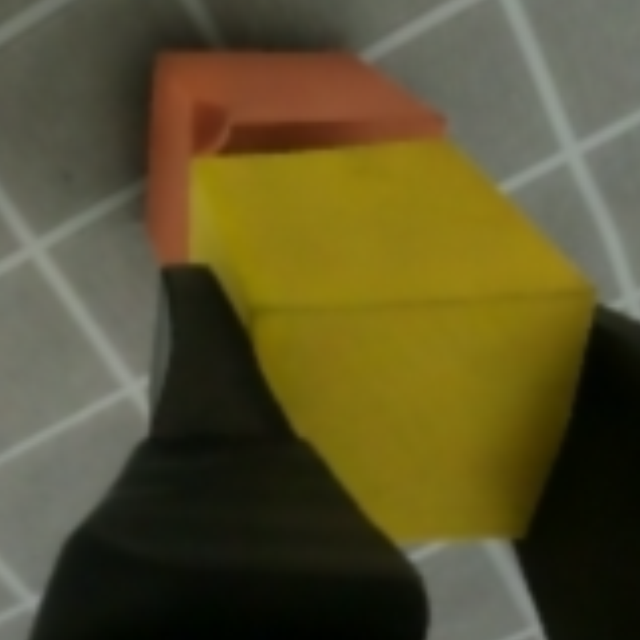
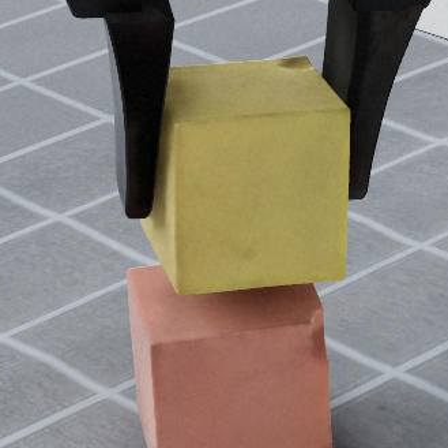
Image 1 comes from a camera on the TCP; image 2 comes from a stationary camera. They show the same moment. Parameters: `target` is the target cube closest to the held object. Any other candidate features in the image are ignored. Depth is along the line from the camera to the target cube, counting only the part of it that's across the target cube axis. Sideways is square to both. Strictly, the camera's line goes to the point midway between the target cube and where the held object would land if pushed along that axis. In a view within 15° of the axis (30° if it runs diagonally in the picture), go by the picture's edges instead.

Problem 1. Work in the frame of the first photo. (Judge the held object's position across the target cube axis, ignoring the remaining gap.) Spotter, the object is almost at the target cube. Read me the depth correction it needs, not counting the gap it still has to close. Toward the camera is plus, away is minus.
-2.3 mm
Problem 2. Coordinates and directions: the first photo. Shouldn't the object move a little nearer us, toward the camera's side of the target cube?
No
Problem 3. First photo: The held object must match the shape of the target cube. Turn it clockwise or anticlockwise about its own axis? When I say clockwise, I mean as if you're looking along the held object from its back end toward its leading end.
clockwise
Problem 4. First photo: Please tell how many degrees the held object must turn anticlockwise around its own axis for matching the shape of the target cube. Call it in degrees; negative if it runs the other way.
-4
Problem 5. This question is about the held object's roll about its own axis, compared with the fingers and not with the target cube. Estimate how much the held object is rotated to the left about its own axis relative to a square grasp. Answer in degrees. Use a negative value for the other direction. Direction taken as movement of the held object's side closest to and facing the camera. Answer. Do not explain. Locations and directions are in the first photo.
6
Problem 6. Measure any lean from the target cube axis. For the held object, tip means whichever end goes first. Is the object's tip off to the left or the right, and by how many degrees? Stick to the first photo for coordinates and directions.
The right, 5°
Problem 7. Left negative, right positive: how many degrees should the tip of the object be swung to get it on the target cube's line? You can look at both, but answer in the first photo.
-5°
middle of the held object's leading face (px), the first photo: (309, 258)
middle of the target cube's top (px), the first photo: (314, 231)
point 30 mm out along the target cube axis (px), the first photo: (407, 351)
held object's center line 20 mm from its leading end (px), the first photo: (354, 346)
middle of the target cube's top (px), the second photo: (225, 291)
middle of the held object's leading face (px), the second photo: (241, 253)
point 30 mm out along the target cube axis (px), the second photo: (216, 153)
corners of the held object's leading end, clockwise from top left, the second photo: (138, 225), (301, 213), (349, 283), (176, 296)
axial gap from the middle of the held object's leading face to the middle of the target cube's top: 8.0 mm
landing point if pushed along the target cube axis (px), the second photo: (243, 289)
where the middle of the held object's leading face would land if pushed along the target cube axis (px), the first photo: (289, 231)
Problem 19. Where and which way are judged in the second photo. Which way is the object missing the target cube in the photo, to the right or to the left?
It's missing it to the right.
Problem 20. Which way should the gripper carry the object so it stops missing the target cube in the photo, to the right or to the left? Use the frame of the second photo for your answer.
It should carry it to the left.
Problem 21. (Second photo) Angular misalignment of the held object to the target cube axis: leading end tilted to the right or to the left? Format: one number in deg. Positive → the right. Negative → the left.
-5
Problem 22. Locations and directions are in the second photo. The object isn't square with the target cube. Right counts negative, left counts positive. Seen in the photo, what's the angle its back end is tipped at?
-5°
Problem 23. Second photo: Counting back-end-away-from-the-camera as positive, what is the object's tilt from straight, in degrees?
2 degrees
